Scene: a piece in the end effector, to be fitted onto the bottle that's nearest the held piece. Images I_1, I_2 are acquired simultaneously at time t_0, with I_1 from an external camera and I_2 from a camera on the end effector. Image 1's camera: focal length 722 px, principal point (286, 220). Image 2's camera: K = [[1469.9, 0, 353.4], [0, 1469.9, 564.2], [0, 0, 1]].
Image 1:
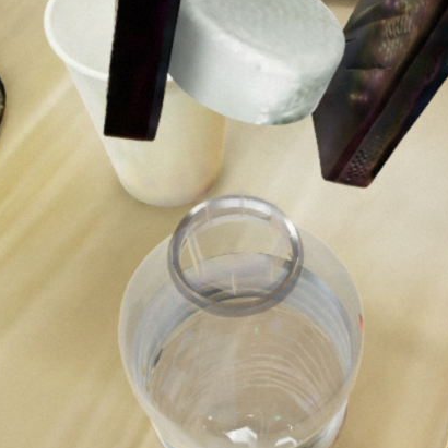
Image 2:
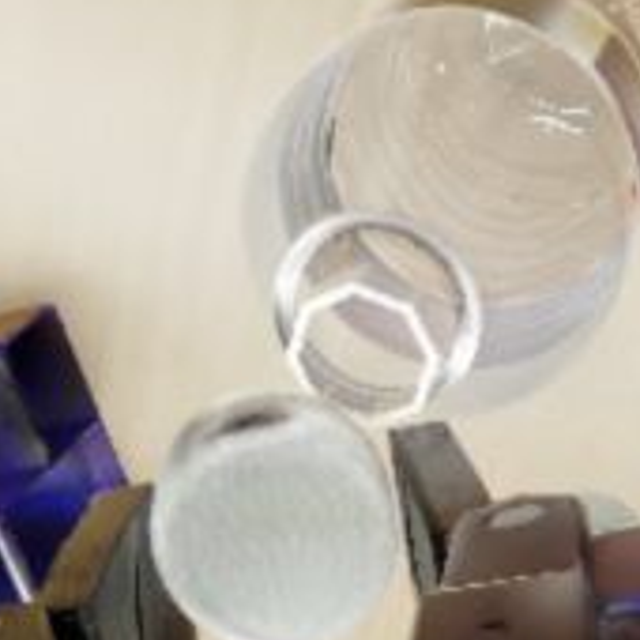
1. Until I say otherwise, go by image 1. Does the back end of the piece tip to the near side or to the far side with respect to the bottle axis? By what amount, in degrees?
Far side, 9°

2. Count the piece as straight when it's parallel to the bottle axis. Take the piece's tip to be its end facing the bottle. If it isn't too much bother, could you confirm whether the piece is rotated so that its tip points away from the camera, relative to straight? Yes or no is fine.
No

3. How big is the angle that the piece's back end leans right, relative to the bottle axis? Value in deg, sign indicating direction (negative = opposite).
18

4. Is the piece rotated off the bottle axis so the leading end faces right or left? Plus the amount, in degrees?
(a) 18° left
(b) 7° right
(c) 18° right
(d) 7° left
a

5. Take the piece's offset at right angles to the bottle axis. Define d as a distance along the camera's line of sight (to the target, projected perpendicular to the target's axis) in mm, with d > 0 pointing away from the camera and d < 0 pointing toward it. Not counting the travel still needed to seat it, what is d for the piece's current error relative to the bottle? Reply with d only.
1.1

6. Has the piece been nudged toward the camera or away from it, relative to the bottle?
Away from it

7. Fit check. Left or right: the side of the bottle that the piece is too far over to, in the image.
Right
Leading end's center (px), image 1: (242, 68)
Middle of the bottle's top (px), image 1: (237, 231)
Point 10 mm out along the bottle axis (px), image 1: (235, 202)
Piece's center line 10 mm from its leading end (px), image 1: (262, 13)
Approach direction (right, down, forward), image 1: [-0.02, 0.56, 0.83]
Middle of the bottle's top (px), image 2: (361, 358)
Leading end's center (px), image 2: (274, 504)
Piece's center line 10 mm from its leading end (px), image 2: (271, 532)
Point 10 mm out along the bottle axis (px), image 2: (341, 388)
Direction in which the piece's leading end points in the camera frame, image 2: [-0.02, -0.33, 0.94]
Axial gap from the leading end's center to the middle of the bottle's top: 0.0441 m
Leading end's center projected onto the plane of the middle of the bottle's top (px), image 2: (375, 348)
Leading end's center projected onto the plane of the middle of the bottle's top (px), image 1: (248, 226)
